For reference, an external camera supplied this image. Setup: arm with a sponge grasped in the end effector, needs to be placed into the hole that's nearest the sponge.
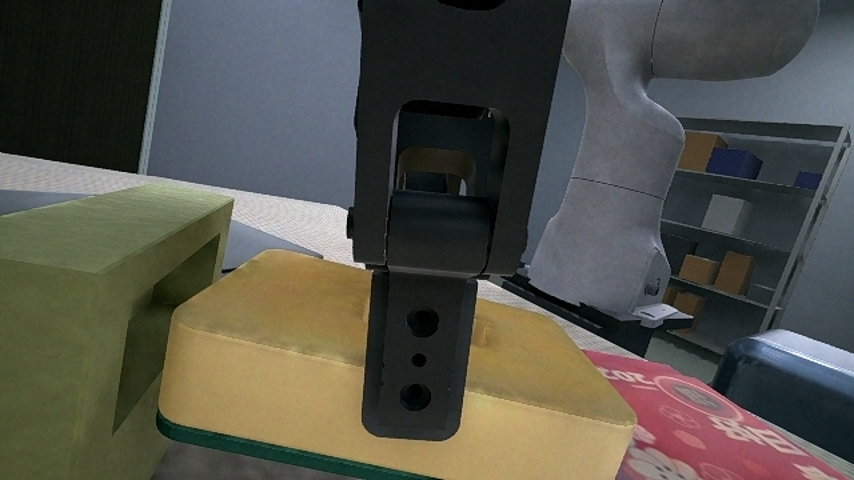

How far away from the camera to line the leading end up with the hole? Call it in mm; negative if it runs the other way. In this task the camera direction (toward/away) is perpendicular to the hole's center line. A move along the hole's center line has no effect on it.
-1
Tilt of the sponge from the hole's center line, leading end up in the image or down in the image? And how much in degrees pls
up, 5 degrees
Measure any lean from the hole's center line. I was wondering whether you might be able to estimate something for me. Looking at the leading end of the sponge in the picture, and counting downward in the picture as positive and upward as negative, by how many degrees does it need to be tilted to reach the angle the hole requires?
+5°
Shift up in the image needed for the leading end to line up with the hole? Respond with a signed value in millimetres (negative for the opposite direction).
1
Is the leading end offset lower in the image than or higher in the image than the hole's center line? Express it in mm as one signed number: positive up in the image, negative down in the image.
-1
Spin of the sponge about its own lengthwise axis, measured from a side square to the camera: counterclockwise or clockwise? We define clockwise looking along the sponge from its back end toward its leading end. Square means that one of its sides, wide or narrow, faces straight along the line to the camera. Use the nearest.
counterclockwise
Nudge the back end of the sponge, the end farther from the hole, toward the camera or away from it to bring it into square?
Away from it
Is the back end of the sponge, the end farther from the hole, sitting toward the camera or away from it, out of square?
Toward the camera
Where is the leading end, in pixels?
(220, 315)
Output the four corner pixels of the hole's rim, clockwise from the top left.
(131, 303), (221, 231), (207, 309), (111, 438)
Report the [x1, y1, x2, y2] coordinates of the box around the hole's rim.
[111, 231, 221, 438]
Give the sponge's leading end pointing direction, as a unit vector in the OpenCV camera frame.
[-0.97, -0.25, -0.08]
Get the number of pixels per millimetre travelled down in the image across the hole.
3.6
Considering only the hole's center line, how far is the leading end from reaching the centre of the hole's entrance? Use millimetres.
11 mm
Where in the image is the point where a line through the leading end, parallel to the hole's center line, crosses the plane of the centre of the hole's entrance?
(181, 309)
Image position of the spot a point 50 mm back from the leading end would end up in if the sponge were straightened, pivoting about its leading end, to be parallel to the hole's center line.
(384, 338)
